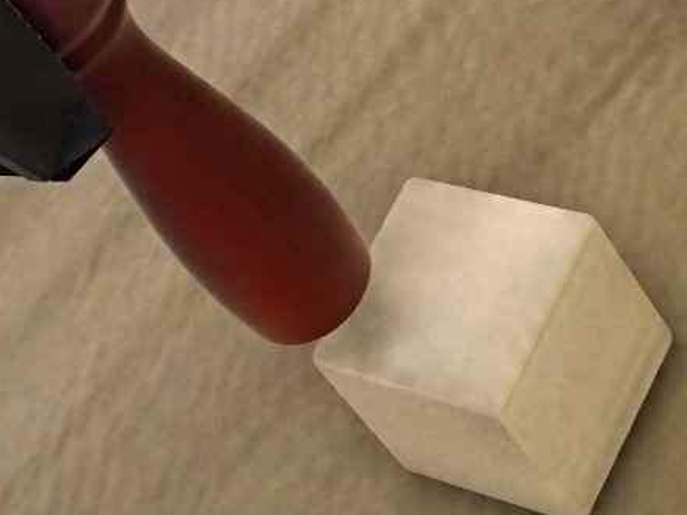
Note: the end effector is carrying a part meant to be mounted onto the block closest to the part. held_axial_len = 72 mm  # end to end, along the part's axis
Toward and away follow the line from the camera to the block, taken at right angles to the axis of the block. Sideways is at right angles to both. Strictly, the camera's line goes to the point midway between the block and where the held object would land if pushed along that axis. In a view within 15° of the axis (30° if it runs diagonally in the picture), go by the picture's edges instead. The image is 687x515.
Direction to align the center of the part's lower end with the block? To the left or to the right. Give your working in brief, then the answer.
Lower end at (309, 284), block at (447, 285)
Gap along the axis ≈ 9.1 mm
Pushed straight on, it lands at (343, 320)
Its miss has a component of 101.0 px to the left
Scale that way ≈ 8.02 px/mm
Offset = 101.0 / 8.02 = 12.6 mm
Final answer: Right
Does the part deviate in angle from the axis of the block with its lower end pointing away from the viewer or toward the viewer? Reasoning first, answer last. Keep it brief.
Lower end at (309, 284)
50 mm back along its center line: (96, 56)
If it were straight, that would be at (92, 49)
The difference has a component of 7.6 px toward the viewer
At about 5.79 px/mm, that's 7.6 / 5.79 = 1.3 mm
Its top leans asin(1.3 / 50) = 1° that way, so its lower end points away from the viewer
Final answer: Away
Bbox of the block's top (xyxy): [304, 171, 593, 413]
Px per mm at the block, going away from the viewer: 6.1
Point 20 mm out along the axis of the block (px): (374, 199)
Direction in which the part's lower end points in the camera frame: [0.47, 0.54, 0.70]
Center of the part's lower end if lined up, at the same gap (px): (415, 248)
